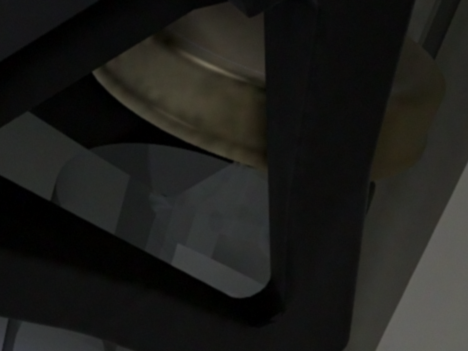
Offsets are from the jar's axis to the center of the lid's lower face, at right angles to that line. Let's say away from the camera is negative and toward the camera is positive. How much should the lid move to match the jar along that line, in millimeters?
-1 mm
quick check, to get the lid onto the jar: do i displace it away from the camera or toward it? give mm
away from the camera, 1 mm
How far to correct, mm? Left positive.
3 mm
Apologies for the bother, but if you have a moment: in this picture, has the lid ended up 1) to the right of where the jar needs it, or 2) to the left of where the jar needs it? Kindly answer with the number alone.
1
